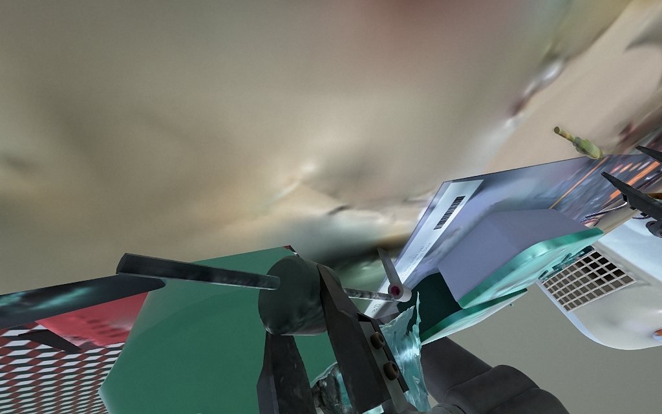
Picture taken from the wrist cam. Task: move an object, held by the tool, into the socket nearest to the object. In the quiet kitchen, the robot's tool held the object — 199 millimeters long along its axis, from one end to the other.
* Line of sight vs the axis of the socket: 23 deg
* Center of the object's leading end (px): [390, 297]
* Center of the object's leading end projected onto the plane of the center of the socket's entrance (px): [396, 299]
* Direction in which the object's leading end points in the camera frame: [0.61, 0.38, 0.69]

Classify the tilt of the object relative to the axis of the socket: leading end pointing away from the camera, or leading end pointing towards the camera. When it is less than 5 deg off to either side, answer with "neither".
neither
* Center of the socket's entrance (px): [395, 290]
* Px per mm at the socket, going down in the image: 1.1
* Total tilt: 2 deg
